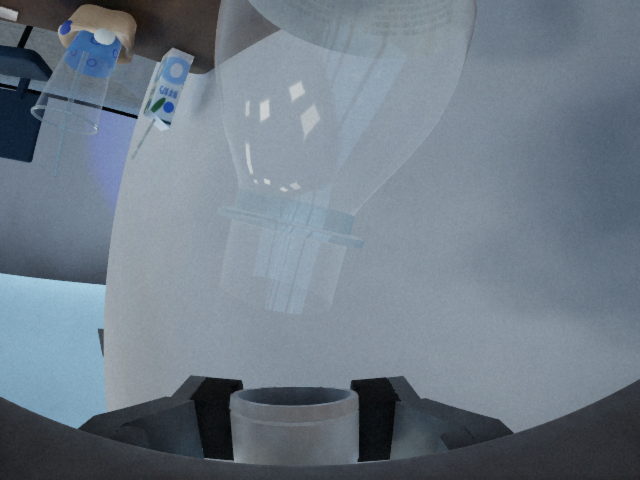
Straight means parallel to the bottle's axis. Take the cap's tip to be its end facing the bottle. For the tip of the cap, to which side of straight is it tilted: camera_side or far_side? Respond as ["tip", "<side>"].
["tip", "far_side"]

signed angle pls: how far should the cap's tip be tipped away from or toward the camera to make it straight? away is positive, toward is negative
-24°

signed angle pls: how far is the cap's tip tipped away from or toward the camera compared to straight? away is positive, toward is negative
+24°

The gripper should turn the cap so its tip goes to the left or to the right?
So the tip goes to the right.

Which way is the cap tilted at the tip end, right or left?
Left

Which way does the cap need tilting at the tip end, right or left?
Right

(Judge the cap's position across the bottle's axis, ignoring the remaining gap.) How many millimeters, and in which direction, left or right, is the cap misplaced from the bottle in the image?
9.8 mm, right
